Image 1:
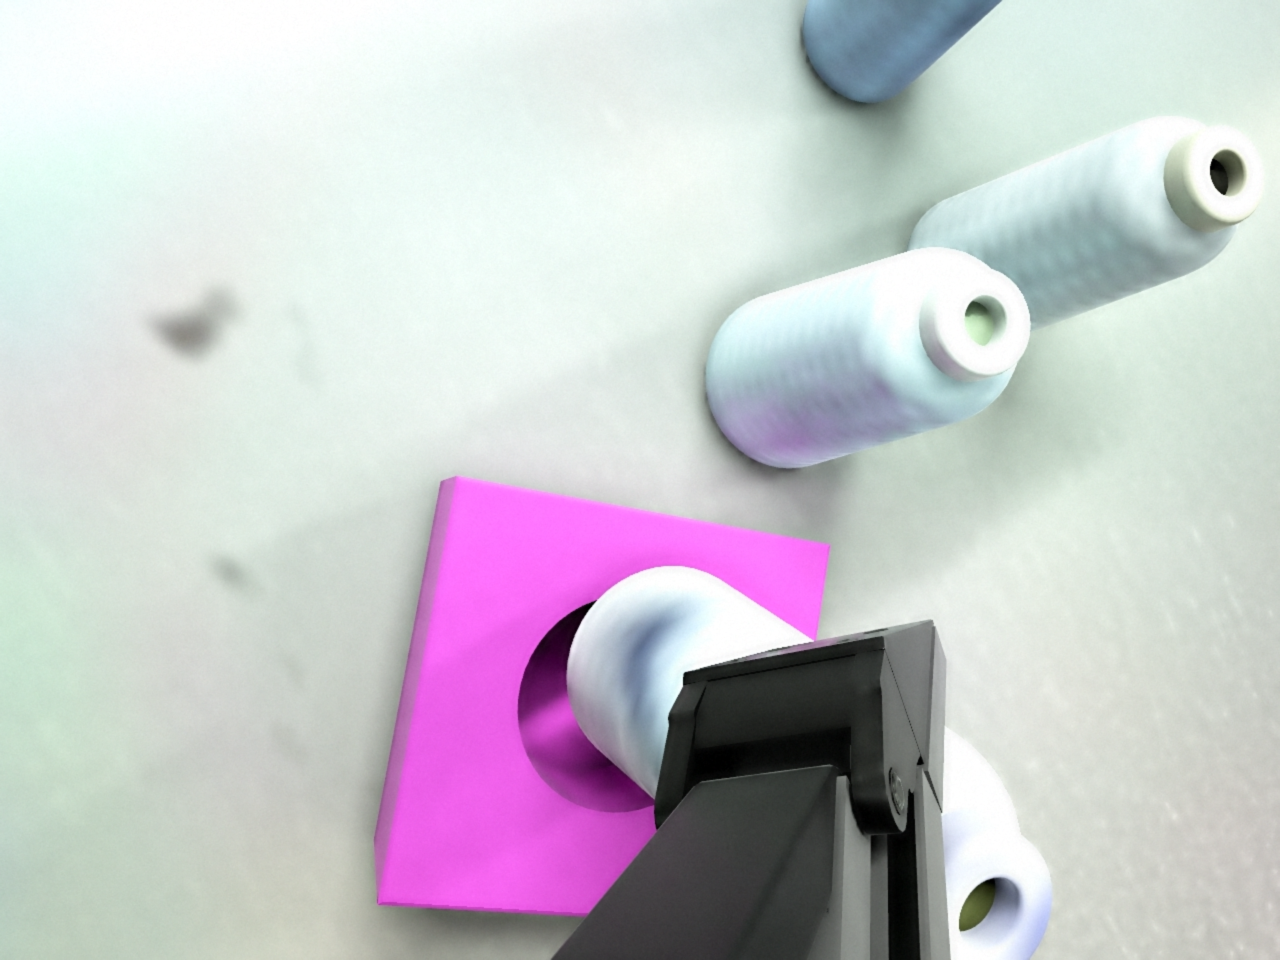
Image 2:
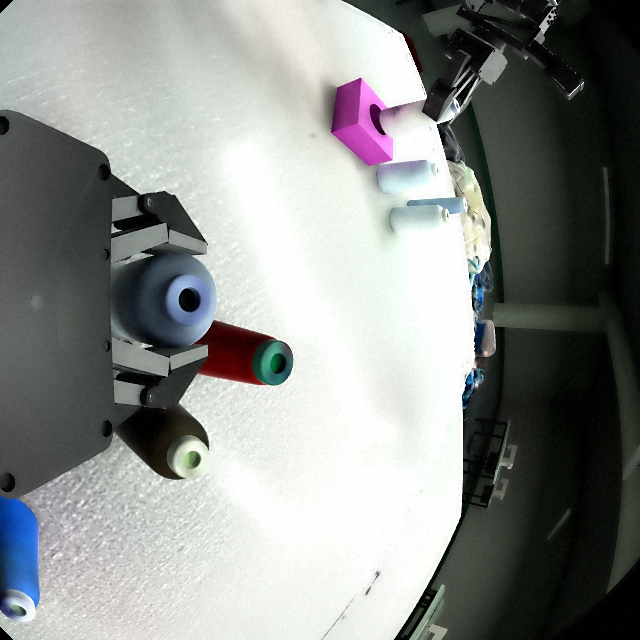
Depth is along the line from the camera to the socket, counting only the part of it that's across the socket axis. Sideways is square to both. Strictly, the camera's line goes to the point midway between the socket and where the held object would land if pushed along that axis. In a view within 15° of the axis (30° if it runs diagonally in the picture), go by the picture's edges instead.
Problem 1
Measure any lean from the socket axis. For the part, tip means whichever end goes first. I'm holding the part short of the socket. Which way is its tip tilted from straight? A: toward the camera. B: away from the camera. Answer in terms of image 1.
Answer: A
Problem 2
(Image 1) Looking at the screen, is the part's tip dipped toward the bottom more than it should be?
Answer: No
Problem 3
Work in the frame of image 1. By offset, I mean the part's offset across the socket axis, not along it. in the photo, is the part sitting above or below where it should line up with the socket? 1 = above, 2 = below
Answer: 1
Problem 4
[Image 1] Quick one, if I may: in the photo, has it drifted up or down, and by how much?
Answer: Up, 12.6 mm
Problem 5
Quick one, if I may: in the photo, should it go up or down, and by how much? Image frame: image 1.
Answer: Down, 12.6 mm
